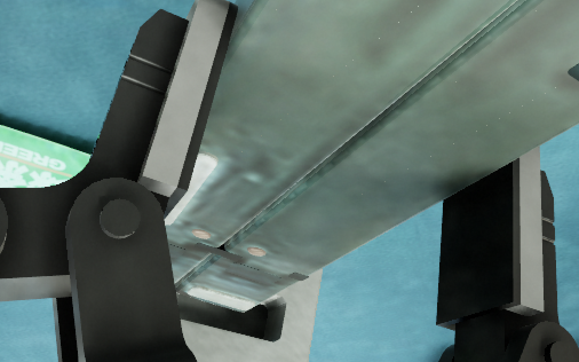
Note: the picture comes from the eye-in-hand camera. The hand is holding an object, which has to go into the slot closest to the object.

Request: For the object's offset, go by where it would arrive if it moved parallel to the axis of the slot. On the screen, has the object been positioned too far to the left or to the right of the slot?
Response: It has been positioned too far to the left.
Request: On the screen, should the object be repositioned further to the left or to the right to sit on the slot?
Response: It should be repositioned further to the right.
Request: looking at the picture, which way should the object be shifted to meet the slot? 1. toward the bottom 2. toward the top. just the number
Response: 1
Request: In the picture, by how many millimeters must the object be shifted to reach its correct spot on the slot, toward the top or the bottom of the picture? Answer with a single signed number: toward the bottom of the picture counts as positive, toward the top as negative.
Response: +8 mm
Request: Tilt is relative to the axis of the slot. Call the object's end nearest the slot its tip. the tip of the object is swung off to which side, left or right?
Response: left
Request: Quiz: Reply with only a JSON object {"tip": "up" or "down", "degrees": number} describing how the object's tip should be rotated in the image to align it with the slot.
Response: {"tip": "up", "degrees": 2.7}
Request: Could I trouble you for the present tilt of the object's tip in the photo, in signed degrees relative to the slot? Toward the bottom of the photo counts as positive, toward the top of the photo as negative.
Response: +2.7°
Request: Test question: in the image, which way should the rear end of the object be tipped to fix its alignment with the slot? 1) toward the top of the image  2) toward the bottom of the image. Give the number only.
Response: 2
